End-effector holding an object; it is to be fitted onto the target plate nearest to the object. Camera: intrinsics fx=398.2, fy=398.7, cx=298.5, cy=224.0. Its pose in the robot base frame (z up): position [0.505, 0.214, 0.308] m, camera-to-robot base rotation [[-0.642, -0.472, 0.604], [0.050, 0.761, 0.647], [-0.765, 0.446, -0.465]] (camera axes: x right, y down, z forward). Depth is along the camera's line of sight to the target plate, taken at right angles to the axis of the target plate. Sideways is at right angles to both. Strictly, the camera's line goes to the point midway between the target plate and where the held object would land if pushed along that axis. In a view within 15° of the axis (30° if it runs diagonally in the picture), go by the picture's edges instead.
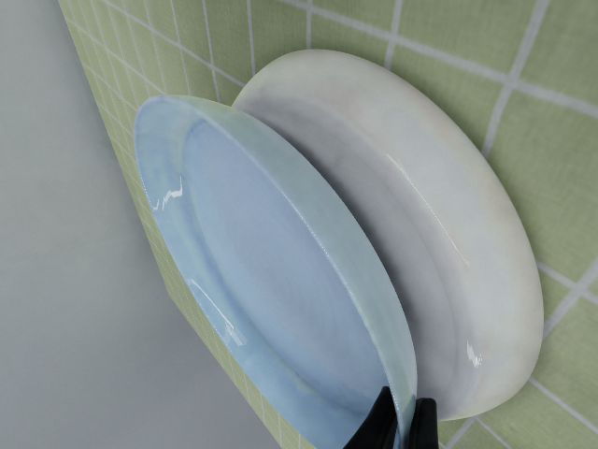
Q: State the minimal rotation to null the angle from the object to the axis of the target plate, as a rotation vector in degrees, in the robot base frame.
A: [0, 1, 0]

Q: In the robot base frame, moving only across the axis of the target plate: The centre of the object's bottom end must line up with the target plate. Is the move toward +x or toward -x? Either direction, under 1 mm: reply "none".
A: -x

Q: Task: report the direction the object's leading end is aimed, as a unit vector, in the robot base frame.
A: [0.02, -0.01, -1.00]

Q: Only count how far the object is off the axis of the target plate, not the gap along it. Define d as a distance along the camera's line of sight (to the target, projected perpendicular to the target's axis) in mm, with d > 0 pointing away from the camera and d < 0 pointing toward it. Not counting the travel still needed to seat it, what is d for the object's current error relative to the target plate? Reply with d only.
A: 12.1

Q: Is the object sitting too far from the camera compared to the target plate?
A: Yes

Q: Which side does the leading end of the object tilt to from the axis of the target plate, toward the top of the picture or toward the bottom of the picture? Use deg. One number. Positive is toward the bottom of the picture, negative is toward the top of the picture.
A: -1

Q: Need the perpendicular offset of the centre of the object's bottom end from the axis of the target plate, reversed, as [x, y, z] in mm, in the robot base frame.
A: [-13.1, -5.2, 0.0]

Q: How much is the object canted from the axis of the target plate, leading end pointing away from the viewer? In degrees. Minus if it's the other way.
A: 0

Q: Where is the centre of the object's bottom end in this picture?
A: [274, 272]

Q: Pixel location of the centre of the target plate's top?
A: [311, 267]

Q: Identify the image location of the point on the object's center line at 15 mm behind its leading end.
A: [249, 289]

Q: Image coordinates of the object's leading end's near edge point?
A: [356, 214]

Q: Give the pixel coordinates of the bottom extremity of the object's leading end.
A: [372, 419]

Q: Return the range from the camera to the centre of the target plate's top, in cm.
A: 18.8 cm

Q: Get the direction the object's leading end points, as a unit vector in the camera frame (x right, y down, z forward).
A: [0.75, -0.46, 0.47]

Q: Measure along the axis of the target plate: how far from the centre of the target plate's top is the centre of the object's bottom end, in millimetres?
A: 12.0 mm

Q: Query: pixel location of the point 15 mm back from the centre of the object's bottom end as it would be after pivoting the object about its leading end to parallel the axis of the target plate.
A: [249, 289]

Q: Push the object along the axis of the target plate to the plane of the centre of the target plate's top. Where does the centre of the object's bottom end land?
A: [294, 260]
